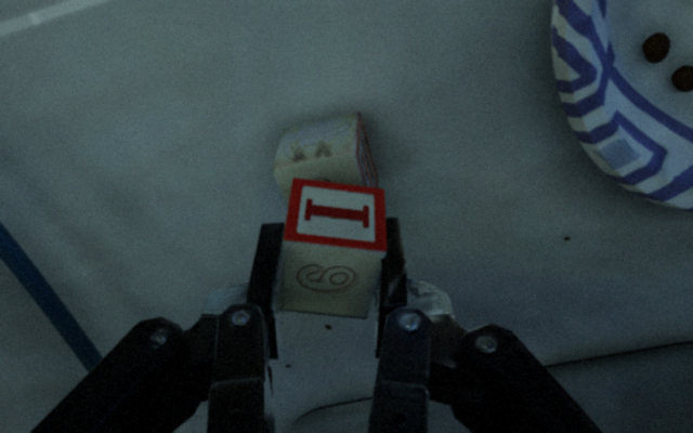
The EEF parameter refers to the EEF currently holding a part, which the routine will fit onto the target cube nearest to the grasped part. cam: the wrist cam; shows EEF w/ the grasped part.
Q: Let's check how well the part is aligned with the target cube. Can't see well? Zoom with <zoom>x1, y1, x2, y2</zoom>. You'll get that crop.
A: <zoom>230, 140, 450, 360</zoom>
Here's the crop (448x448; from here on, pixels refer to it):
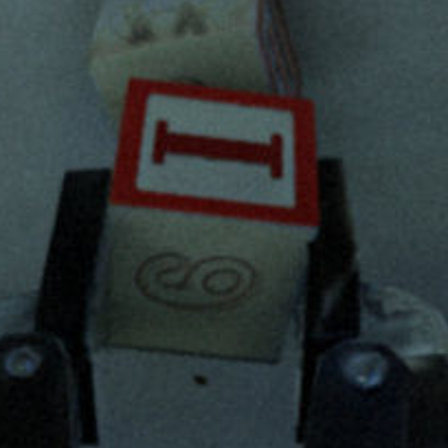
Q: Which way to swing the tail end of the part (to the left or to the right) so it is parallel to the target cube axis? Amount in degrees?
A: 3.5° left
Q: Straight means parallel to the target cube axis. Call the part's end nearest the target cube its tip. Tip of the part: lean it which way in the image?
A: Right
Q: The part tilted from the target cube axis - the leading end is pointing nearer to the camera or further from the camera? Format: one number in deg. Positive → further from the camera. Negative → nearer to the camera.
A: -5.1
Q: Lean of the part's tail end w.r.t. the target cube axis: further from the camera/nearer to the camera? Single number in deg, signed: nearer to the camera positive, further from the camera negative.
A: -5.1
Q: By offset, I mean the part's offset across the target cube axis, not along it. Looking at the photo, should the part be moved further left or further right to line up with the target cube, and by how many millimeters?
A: Further left, 3.2 mm
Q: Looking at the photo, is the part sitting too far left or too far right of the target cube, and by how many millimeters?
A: Too far right, 3.2 mm
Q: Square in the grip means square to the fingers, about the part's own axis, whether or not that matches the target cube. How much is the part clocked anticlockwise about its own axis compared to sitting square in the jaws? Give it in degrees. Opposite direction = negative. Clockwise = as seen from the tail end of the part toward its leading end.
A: -9.3
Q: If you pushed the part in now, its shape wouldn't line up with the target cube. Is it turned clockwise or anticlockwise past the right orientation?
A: It's turned clockwise past it.
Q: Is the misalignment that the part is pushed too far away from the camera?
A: Yes
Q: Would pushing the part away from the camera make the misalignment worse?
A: Yes
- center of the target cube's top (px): [195, 117]
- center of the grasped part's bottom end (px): [207, 160]
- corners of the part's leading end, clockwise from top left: [128, 73], [314, 99], [278, 237], [109, 215]
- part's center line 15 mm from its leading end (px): [205, 222]
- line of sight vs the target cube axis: 33.4°
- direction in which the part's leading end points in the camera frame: [0.01, -0.65, 0.76]
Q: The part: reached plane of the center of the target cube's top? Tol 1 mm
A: no
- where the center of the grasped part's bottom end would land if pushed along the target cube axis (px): [212, 123]
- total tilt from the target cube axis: 6.2°
